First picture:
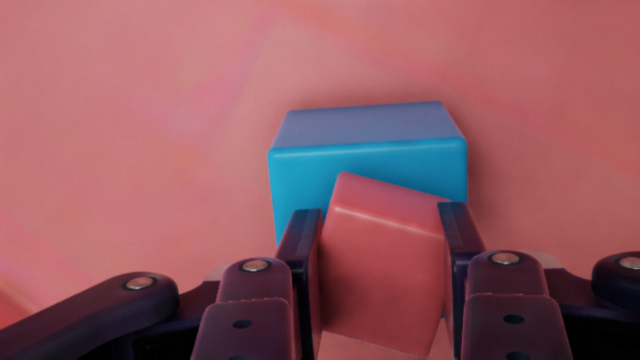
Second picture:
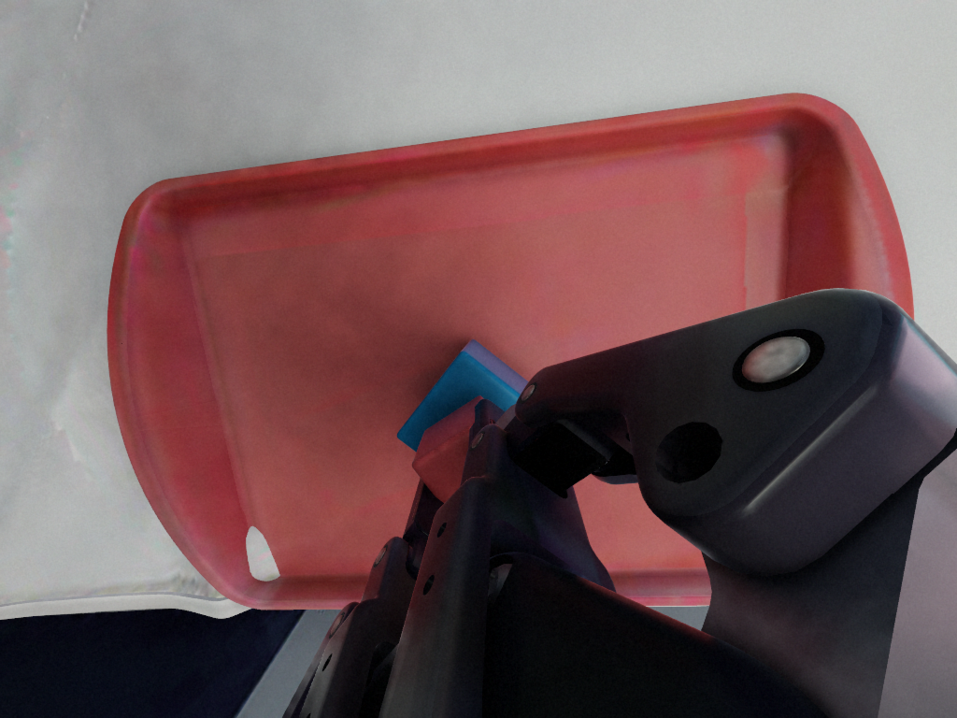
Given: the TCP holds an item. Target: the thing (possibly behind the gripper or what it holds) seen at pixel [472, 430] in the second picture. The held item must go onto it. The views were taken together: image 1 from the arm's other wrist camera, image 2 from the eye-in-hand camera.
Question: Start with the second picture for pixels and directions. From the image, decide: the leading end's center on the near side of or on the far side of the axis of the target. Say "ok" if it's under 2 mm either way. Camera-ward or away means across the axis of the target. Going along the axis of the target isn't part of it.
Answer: Far side
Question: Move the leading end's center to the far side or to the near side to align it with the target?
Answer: Near side
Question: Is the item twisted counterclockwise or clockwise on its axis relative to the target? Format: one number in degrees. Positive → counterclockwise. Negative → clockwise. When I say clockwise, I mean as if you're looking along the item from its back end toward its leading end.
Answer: -18.3
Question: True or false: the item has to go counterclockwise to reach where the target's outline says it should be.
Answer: True.
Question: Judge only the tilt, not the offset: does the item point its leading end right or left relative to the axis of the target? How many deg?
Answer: Left, 4.8 deg
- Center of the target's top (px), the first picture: [371, 238]
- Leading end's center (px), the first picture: [381, 237]
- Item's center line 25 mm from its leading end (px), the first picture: [380, 276]
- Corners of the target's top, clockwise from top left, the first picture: [265, 151], [467, 139], [469, 319], [284, 327]
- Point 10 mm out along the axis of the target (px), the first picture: [372, 255]
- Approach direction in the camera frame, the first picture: [0.05, -0.31, 0.95]
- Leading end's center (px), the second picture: [471, 439]
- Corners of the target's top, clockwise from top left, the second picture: [461, 350], [555, 423], [483, 504], [394, 437]
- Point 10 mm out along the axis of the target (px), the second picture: [470, 440]
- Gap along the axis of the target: 2.6 mm
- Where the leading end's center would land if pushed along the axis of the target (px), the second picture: [471, 436]
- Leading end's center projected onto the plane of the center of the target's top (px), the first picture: [380, 233]
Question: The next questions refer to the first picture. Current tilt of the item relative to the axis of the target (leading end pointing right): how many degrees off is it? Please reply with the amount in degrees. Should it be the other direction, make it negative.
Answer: 2.1
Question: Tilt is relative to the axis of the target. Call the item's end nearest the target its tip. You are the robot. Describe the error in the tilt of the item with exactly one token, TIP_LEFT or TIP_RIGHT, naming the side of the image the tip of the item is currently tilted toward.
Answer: TIP_RIGHT
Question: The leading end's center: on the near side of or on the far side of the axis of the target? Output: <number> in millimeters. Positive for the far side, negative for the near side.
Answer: -1.3
